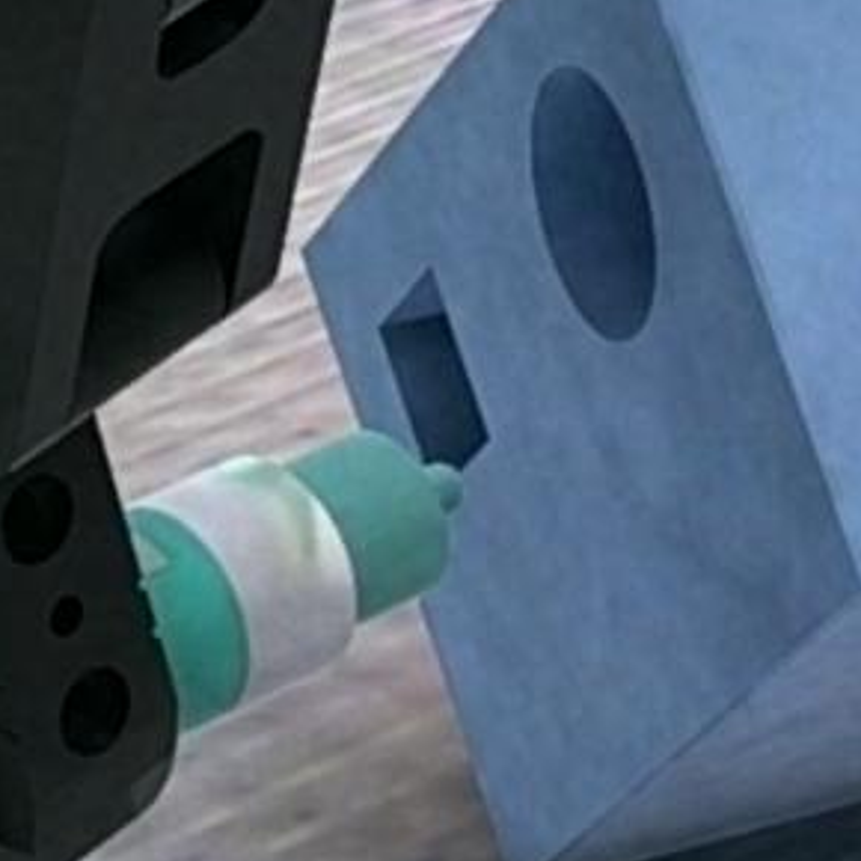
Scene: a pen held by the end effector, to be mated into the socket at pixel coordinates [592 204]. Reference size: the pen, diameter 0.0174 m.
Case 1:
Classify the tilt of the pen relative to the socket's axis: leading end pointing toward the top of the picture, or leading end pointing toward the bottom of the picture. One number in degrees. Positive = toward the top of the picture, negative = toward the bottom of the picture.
8

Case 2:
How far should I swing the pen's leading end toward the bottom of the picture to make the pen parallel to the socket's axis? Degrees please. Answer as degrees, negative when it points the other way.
8

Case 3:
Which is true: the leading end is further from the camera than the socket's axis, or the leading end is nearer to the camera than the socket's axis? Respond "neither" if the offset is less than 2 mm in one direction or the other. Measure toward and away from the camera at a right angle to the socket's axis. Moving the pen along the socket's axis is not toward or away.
nearer

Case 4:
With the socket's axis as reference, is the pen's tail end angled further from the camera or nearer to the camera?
nearer
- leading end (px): (456, 481)
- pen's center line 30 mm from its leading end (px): (169, 615)
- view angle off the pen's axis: 51°
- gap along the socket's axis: 18.0 mm
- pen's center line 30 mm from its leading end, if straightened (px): (92, 570)
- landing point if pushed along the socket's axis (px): (667, 430)
